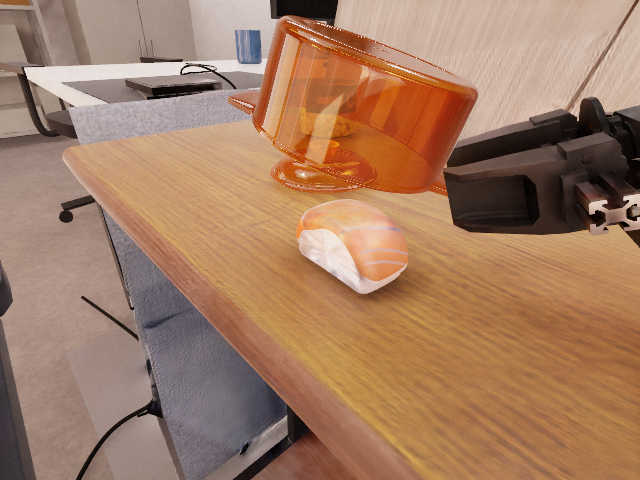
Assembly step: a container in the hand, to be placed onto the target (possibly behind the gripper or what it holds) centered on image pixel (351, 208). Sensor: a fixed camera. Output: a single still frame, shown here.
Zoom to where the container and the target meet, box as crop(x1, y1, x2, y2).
crop(180, 0, 540, 360)
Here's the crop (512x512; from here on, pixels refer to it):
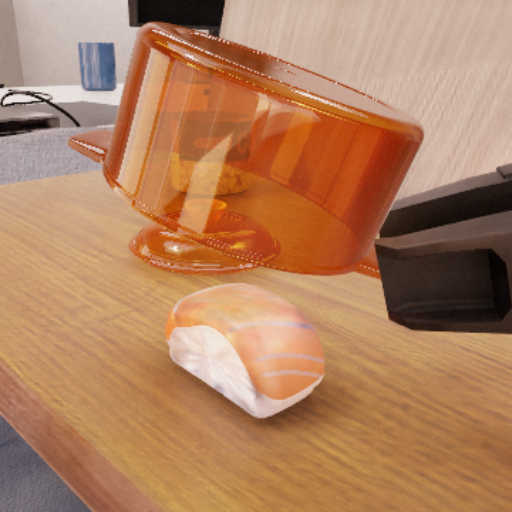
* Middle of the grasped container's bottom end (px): (238, 203)
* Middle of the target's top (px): (243, 296)
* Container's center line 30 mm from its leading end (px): (275, 103)
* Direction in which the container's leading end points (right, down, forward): [-0.30, 0.79, 0.54]
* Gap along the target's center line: 29.0 mm
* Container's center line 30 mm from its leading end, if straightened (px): (244, 96)
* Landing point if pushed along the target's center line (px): (234, 289)
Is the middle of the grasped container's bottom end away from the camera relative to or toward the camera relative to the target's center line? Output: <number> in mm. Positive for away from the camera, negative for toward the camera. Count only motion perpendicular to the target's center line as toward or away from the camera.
5.2
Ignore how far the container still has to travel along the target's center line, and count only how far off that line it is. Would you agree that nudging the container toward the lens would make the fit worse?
No
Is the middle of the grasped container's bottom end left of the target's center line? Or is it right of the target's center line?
Left
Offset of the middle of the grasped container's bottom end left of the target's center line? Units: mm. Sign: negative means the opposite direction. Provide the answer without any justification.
3.3
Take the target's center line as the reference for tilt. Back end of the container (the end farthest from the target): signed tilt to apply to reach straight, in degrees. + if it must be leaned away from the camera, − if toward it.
3°
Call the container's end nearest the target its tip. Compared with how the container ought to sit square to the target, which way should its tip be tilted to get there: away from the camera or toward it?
Toward it
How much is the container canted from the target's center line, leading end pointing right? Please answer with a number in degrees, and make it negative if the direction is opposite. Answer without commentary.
-17
